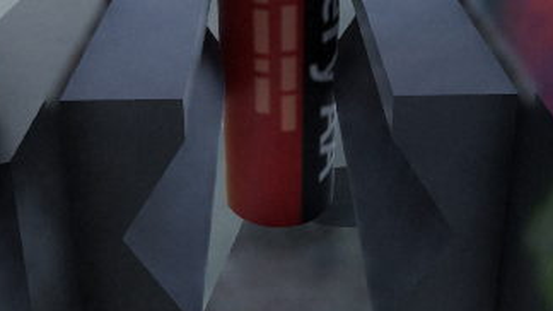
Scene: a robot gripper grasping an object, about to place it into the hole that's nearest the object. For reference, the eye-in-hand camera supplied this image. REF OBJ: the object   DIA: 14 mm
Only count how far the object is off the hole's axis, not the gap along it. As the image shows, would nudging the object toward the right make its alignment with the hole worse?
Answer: No

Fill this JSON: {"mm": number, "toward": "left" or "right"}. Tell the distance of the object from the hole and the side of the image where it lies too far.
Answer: {"mm": 10.4, "toward": "left"}

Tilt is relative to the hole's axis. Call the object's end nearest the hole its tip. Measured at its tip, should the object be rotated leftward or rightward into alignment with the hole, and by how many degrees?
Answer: Rightward, 5°

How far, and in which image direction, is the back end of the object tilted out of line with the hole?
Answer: 5° to the right

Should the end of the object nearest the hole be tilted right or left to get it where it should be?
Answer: right

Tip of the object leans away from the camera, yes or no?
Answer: Yes

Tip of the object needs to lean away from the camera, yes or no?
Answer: No

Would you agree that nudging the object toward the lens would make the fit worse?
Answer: Yes

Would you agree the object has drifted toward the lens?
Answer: Yes
